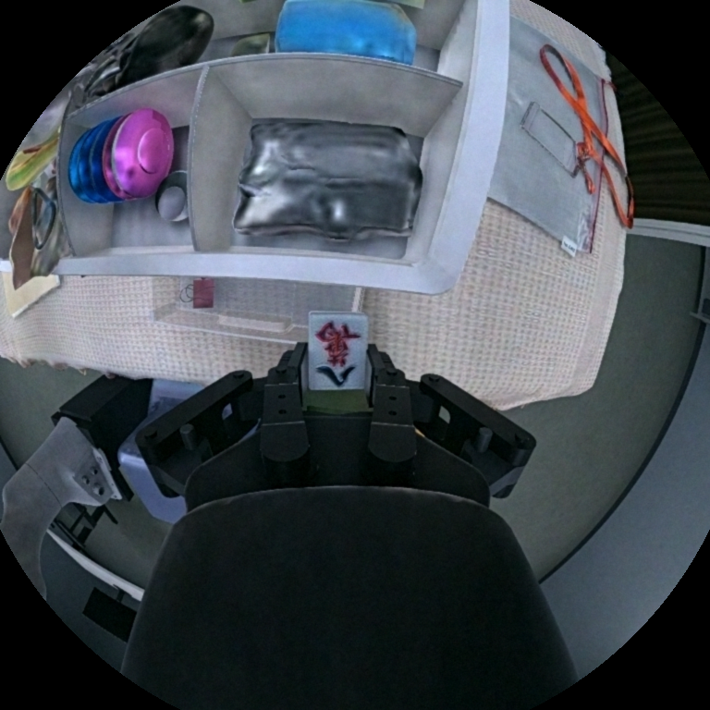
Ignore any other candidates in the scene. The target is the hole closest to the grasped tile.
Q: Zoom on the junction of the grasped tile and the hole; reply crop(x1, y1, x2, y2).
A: crop(210, 270, 410, 470)
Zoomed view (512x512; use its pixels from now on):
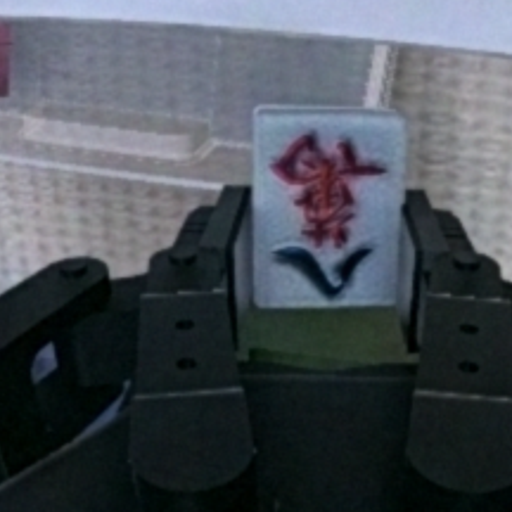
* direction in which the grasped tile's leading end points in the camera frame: [-0.03, 0.98, 0.19]
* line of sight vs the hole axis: 54°
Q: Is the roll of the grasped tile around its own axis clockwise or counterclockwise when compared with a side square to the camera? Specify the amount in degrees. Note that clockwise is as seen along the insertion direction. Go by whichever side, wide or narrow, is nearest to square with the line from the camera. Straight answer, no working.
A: counterclockwise, 7°
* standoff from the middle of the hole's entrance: 24.1 mm
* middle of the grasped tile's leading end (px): (323, 294)
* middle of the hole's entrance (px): (309, 379)
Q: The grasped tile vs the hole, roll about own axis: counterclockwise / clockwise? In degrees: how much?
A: counterclockwise, 8°
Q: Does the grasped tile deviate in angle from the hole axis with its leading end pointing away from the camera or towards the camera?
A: towards
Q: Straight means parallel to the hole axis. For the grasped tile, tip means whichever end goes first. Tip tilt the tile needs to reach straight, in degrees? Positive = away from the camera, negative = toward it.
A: +11°
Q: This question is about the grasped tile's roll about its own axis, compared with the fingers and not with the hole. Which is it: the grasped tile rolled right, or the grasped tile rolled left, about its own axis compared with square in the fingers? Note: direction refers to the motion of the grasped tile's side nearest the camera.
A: right
